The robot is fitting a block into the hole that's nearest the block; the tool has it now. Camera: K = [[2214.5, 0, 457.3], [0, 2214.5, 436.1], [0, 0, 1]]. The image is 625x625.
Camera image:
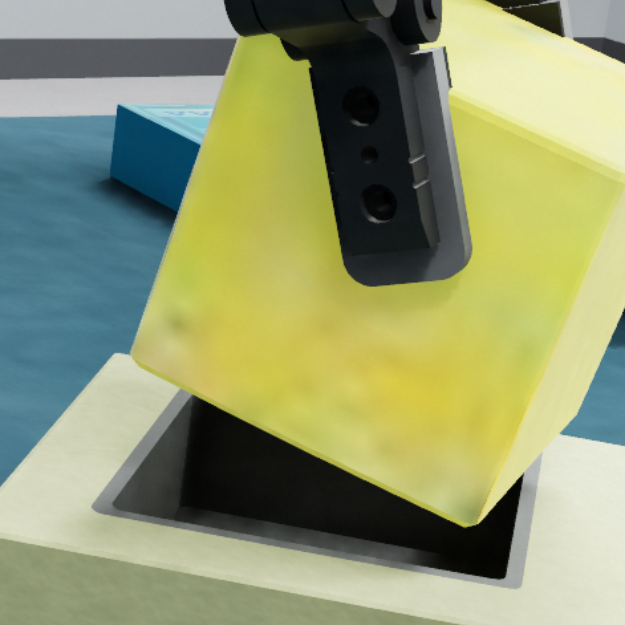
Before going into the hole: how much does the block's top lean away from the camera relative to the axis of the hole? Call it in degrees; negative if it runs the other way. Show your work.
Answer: If it were straight, the block would be seen about 72° from end-on
It's seen about 67° from end-on
Its top leans 72 - 67 = 5° towards the camera, so its leading end points away from the camera
So: -5
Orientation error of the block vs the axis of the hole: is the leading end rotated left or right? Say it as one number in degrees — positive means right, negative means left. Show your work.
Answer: Leading end at (363, 394)
50 mm back along its center line: (452, 158)
If it were straight, that would be at (403, 139)
The difference has a component of 51.5 px right
At about 5.47 px/mm, that's 51.5 / 5.47 = 9.4 mm
Its top leans asin(9.4 / 50) = 11° that way, so its leading end points left
So: -11
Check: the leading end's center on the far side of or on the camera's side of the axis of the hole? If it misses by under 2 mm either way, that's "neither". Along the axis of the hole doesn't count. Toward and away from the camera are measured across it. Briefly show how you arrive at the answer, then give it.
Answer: Leading end at (363, 394), hole at (335, 477)
Gap along the axis ≈ 17.9 mm
Pushed straight in, it lands at (349, 481)
Its miss has a component of 1.8 px towards the camera
Scale that way ≈ 1.82 px/mm
Offset = 1.8 / 1.82 = 1.0 mm
So: neither
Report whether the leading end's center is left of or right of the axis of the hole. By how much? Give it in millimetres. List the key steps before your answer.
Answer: Leading end at (363, 394), hole at (335, 477)
Gap along the axis ≈ 17.9 mm
Pushed straight in, it lands at (349, 481)
Its miss has a component of 15.1 px right
Scale that way ≈ 5.17 px/mm
Offset = 15.1 / 5.17 = 2.9 mm
So: 2.9 mm right
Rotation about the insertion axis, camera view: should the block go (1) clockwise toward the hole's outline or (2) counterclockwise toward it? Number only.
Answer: 2
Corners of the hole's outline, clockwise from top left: (192, 388), (529, 451), (504, 582), (108, 508)
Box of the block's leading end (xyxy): [124, 276, 574, 536]
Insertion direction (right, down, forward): [-0.16, 0.93, 0.33]
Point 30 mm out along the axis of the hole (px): (357, 331)
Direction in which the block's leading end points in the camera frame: [-0.34, 0.85, 0.39]
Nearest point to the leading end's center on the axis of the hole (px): (348, 390)
